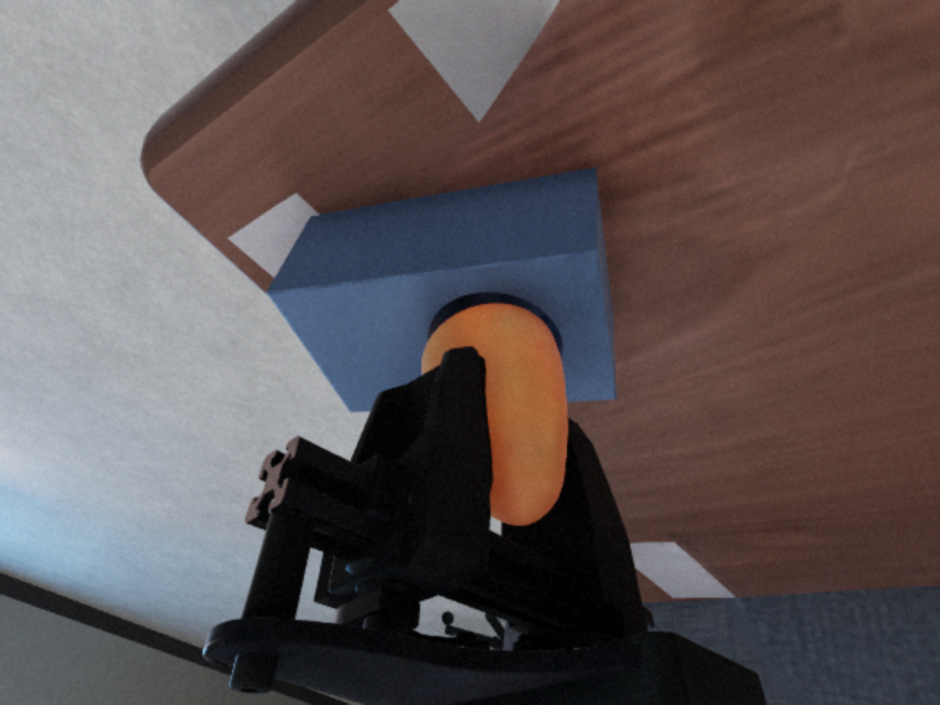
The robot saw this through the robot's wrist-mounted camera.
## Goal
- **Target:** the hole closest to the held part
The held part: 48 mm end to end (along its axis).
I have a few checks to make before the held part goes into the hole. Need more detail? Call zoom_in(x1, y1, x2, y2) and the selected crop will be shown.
zoom_in(280, 220, 710, 650)
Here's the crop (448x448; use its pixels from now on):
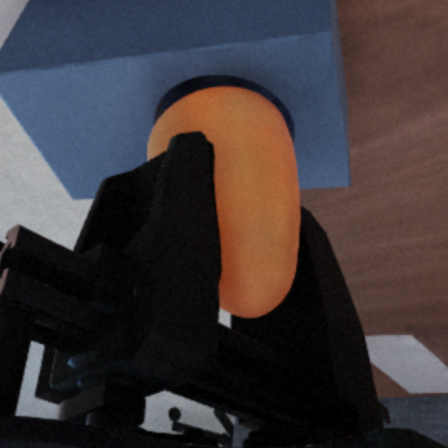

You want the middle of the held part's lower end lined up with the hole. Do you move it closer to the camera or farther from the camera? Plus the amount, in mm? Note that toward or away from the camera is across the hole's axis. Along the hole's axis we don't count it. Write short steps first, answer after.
Leading end at [218, 143], hole at [224, 129]
Gap along the axis ≈ 9.3 mm
Pushed straight in, it lands at [222, 116]
Its miss has a component of 12.2 px closer to the camera
Scale that way ≈ 2.59 px/mm
Offset = 12.2 / 2.59 = 4.7 mm
So: farther, 4.7 mm

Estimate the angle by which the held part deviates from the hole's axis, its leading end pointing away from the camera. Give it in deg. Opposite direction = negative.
8

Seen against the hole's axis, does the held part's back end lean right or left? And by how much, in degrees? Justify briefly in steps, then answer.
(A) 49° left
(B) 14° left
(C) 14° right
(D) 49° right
Leading end at [218, 143]
30 mm back along its center line: [238, 237]
If it were straight, that would be at [201, 247]
The difference has a component of 35.1 px right
At about 4.71 px/mm, that's 35.1 / 4.71 = 7.5 mm
Its back end leans asin(7.5 / 30) = 14° that way, so its leading end points left
So: C
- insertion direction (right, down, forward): [0.14, -0.74, 0.66]
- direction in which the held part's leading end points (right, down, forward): [-0.12, -0.65, 0.75]
